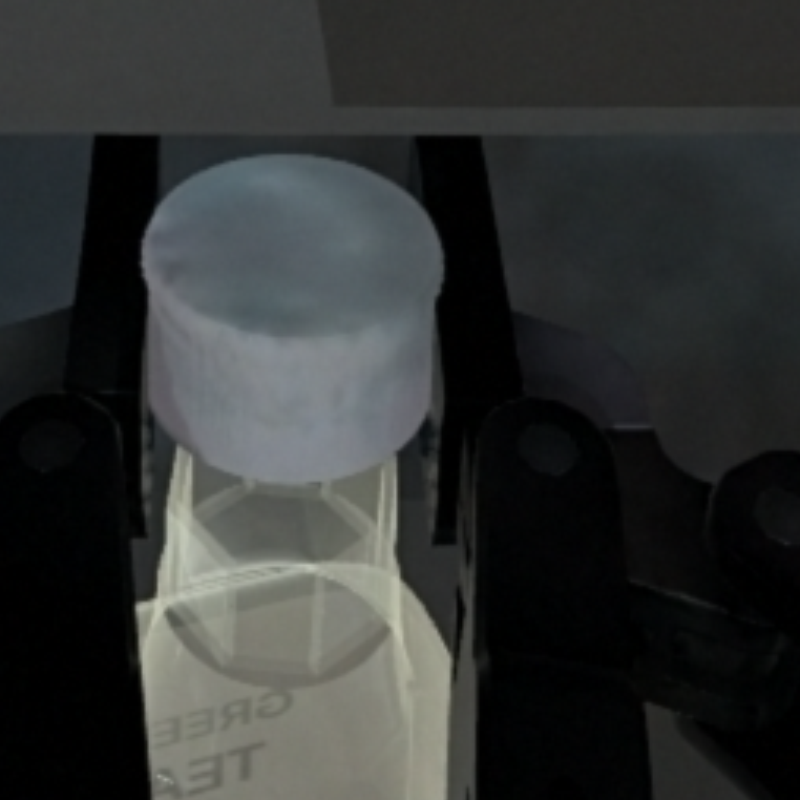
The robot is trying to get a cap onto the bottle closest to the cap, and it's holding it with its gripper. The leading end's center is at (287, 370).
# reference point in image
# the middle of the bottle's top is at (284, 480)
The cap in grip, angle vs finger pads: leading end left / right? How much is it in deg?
0°
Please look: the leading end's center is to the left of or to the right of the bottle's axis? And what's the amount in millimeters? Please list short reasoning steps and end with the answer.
Leading end at (287, 370), bottle at (284, 480)
Gap along the axis ≈ 10.6 mm
Pushed straight on, it lands at (283, 448)
Its miss has a component of 2.9 px left
Scale that way ≈ 9.51 px/mm
Offset = 2.9 / 9.51 = 0.3 mm
So: Left, 0.3 mm
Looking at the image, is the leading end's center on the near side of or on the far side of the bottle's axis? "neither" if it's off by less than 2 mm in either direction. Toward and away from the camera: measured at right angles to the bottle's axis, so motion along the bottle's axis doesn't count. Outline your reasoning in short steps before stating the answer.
Leading end at (287, 370), bottle at (284, 480)
Gap along the axis ≈ 10.6 mm
Pushed straight on, it lands at (283, 448)
Its miss has a component of 31.4 px to the far side
Scale that way ≈ 7.43 px/mm
Offset = 31.4 / 7.43 = 4.2 mm
So: Far side
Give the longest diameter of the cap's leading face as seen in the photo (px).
293 px
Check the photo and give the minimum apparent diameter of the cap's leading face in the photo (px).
208 px
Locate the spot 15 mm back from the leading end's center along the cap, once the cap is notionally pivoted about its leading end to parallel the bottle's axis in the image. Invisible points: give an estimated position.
(294, 253)
